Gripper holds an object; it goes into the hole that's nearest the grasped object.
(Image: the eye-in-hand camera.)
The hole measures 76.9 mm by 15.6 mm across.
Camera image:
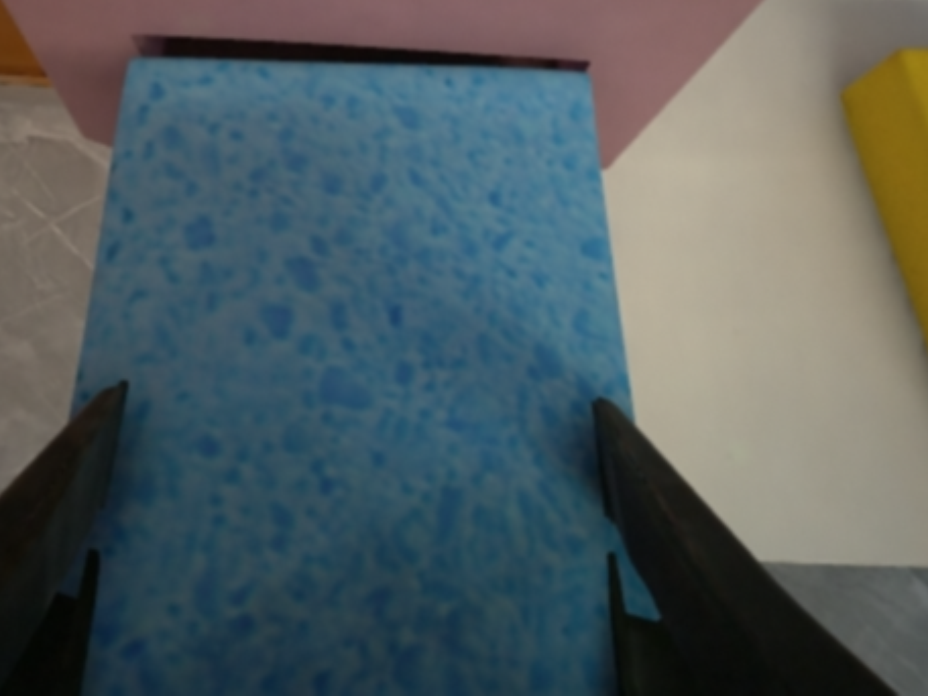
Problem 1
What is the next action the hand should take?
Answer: Tilt the object's rear end 6 degrees to the near side, pivoting on its leading end. Roll it 4 degrees clockwise, as seen from its rear end. Move the object 0.8 mm right. Then guide it straight in.
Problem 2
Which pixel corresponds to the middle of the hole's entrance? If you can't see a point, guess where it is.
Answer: (359, 72)
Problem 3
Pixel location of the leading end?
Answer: (354, 78)
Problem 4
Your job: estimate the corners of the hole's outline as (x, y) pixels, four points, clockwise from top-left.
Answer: (132, 31), (594, 61), (562, 108), (150, 82)
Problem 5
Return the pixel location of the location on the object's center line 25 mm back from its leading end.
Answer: (351, 219)
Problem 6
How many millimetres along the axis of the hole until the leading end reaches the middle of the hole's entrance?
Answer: 1.3 mm
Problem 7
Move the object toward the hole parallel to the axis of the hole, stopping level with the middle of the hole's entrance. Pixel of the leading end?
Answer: (355, 72)
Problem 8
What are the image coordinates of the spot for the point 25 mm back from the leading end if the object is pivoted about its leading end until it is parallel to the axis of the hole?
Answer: (350, 213)
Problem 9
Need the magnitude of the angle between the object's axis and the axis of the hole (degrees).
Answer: 6
